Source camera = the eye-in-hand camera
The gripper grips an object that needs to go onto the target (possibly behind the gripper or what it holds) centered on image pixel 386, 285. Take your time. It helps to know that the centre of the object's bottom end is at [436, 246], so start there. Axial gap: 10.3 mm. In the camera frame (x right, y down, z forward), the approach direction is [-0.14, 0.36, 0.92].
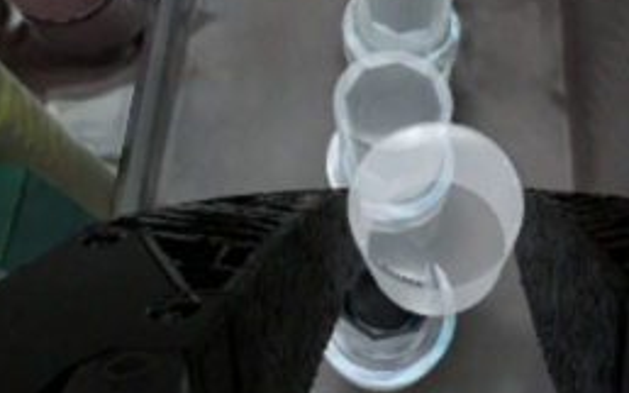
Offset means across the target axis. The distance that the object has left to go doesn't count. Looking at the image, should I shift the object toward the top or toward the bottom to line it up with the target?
Shift it toward the bottom of the image.
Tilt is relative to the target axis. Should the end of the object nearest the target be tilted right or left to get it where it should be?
left
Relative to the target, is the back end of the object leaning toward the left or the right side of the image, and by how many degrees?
Toward the left side, 4.8 degrees
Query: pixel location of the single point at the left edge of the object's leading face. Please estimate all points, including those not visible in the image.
[367, 244]
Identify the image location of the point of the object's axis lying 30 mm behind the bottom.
[436, 207]
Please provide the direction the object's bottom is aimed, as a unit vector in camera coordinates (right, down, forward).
[-0.06, 0.34, 0.94]
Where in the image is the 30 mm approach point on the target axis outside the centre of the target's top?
[388, 253]
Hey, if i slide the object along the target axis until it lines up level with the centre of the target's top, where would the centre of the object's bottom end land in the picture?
[433, 257]
